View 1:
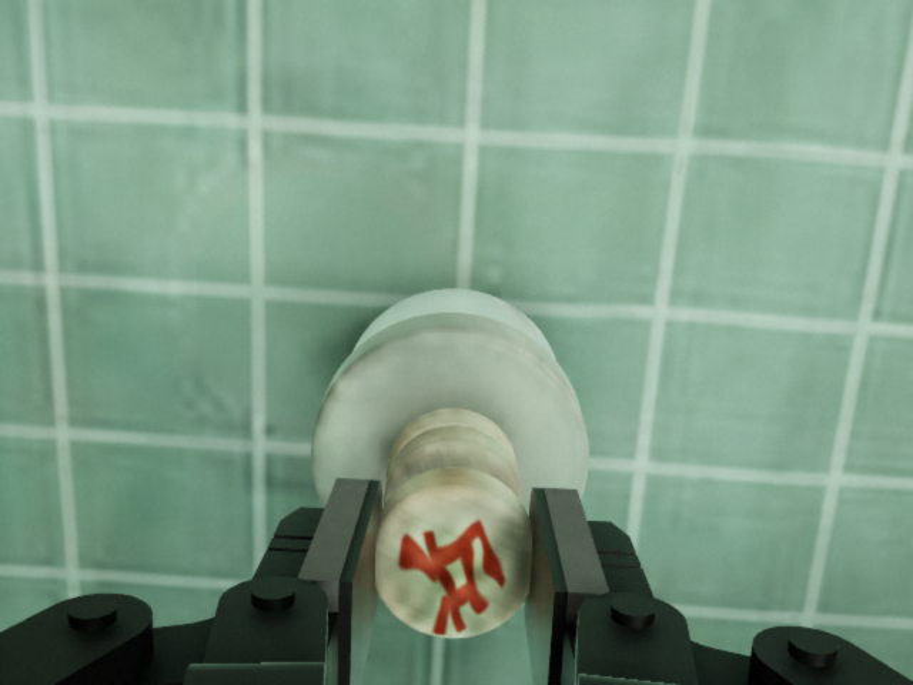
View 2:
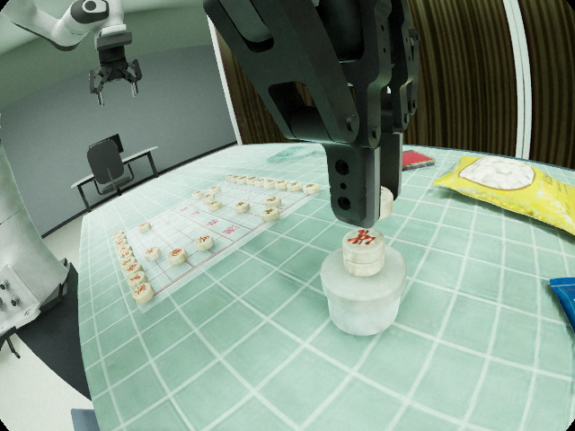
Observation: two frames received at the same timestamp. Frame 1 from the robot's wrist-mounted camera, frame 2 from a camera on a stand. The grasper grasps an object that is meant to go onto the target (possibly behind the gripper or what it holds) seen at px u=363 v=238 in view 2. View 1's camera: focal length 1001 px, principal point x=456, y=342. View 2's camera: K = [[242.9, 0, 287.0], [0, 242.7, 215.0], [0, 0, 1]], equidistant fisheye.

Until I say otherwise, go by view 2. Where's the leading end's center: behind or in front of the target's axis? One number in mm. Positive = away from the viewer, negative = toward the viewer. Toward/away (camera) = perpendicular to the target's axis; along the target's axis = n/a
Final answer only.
-2.4
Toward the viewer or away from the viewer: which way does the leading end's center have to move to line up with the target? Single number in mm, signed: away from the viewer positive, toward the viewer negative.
2.4
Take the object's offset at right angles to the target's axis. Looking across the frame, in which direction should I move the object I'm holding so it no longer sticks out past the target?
To the left.
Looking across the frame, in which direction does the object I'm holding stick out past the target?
To the right.
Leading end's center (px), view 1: x=454, y=538
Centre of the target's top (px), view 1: x=452, y=509
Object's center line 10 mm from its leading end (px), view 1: x=453, y=567
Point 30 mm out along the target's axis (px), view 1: x=449, y=599
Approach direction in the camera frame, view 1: [0.01, -0.29, 0.96]
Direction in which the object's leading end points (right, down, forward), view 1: [0.01, -0.24, 0.97]
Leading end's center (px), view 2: x=369, y=210
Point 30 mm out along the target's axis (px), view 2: x=360, y=190
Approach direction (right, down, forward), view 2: [0.20, 0.87, 0.45]
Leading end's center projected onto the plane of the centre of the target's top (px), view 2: x=370, y=240
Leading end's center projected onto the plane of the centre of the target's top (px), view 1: x=455, y=486
